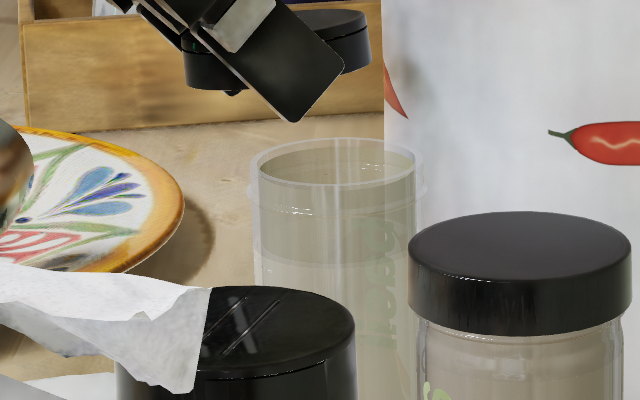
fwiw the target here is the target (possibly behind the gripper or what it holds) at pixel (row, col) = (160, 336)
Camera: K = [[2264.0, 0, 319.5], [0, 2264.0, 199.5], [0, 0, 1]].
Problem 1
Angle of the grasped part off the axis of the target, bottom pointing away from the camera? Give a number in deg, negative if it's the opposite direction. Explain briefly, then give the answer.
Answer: Bottom at [279, 71]
10 mm back along its center line: [274, 35]
If it were straight, that would be at [277, 35]
The difference has a component of 0.8 px away from the camera
At about 0.84 px/mm, that's 0.8 / 0.84 = 1.0 mm
Its tail end leans asin(1.0 / 10) = 6° that way, so its bottom points towards the camera
Final answer: -6
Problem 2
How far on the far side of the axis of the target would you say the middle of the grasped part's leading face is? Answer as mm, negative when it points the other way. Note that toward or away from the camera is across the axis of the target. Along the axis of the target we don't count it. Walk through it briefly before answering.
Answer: Bottom at [279, 71], target at [336, 160]
Gap along the axis ≈ 19.6 mm
Pushed straight on, it lands at [281, 141]
Its miss has a component of 21.7 px away from the camera
Scale that way ≈ 1.02 px/mm
Offset = 21.7 / 1.02 = 21.3 mm
Final answer: +21.3
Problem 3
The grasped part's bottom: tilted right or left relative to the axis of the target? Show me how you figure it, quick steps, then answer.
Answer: Bottom at [279, 71]
10 mm back along its center line: [274, 35]
If it were straight, that would be at [277, 35]
The difference has a component of 3.2 px left
At about 3.7 px/mm, that's 3.2 / 3.7 = 0.9 mm
Its tail end leans asin(0.9 / 10) = 5° that way, so its bottom points right
Final answer: right
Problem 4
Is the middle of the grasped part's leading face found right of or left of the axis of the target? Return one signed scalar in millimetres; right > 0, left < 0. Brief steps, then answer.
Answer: Bottom at [279, 71], target at [336, 160]
Gap along the axis ≈ 19.6 mm
Pushed straight on, it lands at [281, 141]
Its miss has a component of 53.8 px left
Scale that way ≈ 3.71 px/mm
Offset = 53.8 / 3.71 = 14.5 mm
Final answer: -14.5
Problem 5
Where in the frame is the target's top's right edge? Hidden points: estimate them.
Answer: [423, 157]
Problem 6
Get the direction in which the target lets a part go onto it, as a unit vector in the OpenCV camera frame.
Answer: [0.03, 0.95, 0.30]
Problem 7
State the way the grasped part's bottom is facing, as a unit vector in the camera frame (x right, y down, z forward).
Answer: [0.12, 0.97, 0.21]
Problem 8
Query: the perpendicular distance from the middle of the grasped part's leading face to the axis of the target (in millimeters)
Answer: 25.7
